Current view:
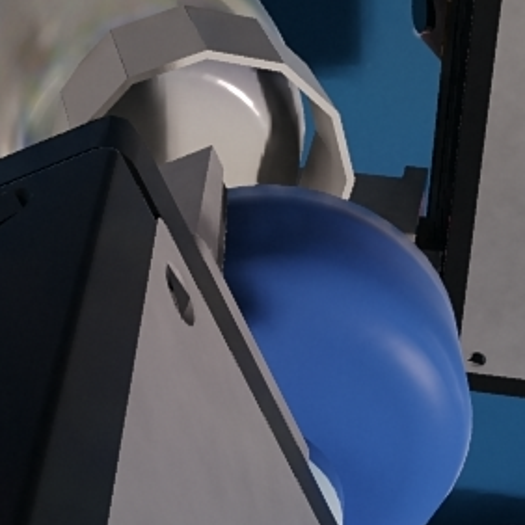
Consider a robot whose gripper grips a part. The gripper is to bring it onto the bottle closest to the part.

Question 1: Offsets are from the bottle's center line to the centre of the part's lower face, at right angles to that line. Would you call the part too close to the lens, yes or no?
No
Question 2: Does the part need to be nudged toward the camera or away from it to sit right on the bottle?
Toward it
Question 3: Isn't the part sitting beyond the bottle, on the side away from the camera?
Yes
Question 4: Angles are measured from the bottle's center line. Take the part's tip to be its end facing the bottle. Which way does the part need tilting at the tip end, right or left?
Left
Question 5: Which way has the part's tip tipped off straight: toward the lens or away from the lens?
Away from the lens, by 6°.
